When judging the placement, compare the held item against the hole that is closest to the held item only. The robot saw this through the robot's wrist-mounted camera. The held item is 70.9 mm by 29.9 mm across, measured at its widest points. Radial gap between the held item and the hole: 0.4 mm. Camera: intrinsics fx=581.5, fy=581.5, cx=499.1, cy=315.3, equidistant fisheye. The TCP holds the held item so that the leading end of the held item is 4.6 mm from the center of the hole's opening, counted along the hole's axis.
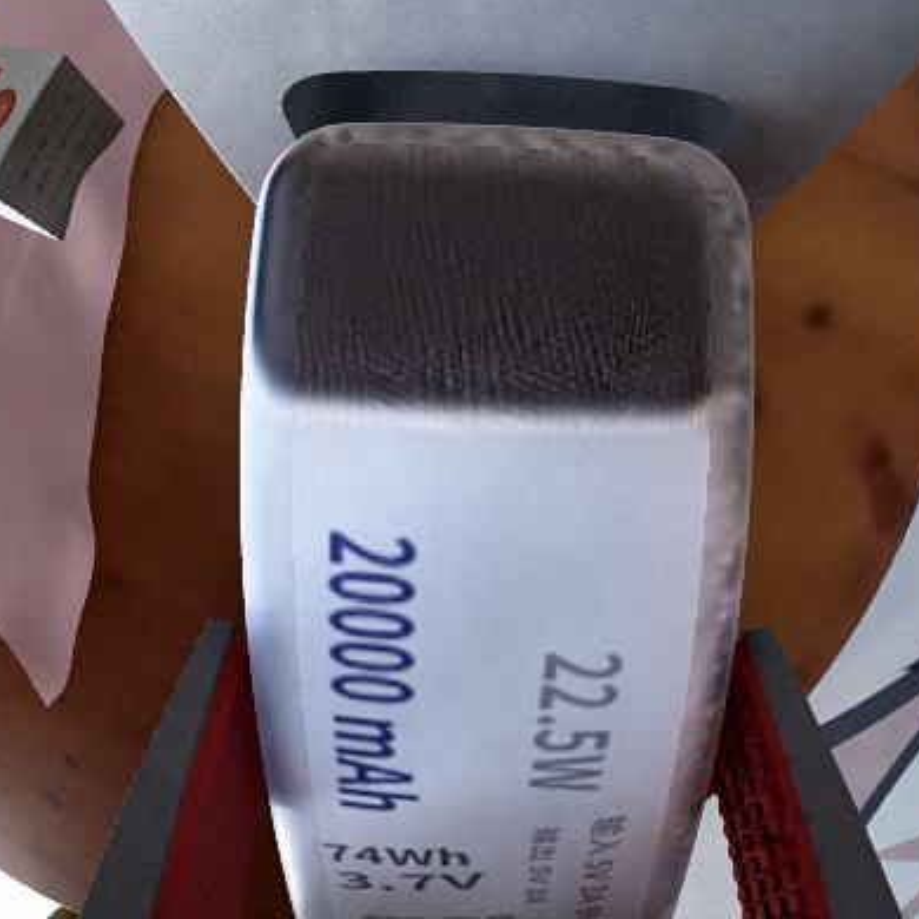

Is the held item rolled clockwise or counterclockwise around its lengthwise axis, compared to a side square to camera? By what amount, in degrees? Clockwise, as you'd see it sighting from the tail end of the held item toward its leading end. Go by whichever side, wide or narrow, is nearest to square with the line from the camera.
Clockwise, 3°

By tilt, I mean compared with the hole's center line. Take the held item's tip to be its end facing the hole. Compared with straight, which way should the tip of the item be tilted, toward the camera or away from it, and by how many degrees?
Away from the camera, 8°

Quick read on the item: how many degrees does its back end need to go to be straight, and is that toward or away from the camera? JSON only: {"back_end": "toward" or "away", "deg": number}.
{"back_end": "toward", "deg": 8}

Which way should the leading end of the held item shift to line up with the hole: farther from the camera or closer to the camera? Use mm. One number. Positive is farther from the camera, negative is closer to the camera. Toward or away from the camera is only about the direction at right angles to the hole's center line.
+2.6

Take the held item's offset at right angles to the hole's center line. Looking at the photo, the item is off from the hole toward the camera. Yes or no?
Yes

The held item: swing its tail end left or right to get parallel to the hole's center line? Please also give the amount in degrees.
0°

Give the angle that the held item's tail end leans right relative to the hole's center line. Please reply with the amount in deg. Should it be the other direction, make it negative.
0
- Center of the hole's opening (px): (510, 132)
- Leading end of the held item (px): (507, 148)
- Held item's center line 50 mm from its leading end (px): (497, 487)
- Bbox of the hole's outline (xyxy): [284, 70, 733, 185]
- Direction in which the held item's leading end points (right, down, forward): [0.03, -0.99, 0.12]
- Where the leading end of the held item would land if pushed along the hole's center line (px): (508, 123)
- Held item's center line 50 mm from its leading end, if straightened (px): (499, 493)
